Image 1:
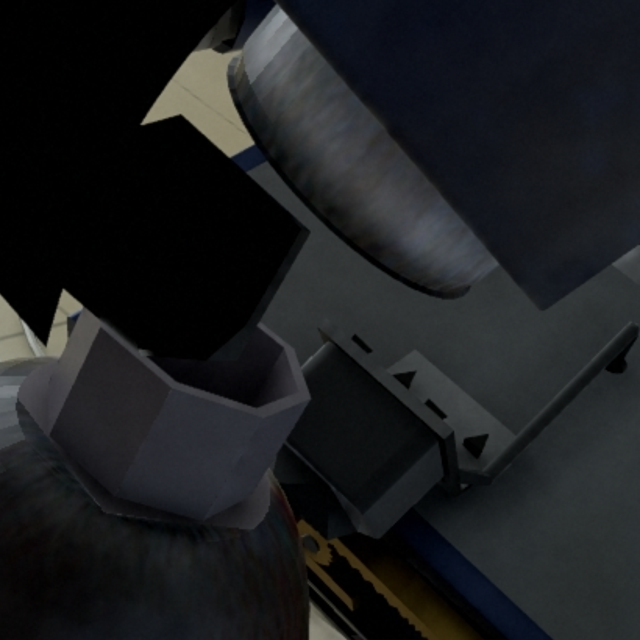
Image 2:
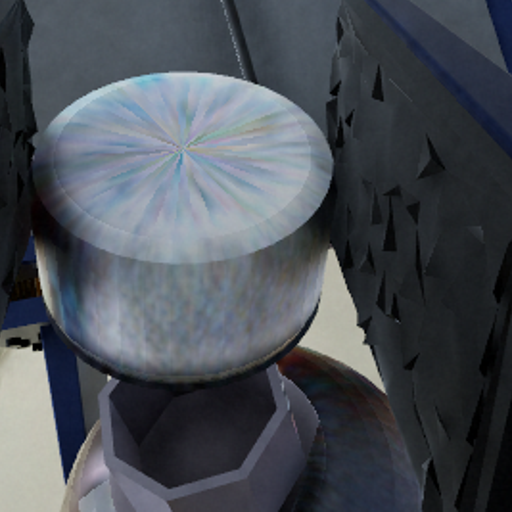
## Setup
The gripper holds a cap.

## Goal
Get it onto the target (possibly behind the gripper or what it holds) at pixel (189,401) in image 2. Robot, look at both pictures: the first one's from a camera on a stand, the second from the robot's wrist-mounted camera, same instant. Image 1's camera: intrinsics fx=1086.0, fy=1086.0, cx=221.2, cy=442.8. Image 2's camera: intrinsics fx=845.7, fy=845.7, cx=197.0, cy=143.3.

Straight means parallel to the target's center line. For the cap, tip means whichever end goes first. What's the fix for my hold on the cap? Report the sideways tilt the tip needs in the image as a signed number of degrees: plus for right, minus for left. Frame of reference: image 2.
14°

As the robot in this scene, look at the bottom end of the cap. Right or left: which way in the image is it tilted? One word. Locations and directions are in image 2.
left

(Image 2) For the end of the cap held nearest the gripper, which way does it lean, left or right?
right

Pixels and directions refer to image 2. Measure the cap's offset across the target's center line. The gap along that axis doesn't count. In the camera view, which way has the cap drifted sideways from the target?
To the right

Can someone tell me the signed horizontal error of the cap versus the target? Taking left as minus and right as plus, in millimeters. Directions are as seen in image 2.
+5.3 mm

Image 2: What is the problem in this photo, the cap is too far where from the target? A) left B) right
B
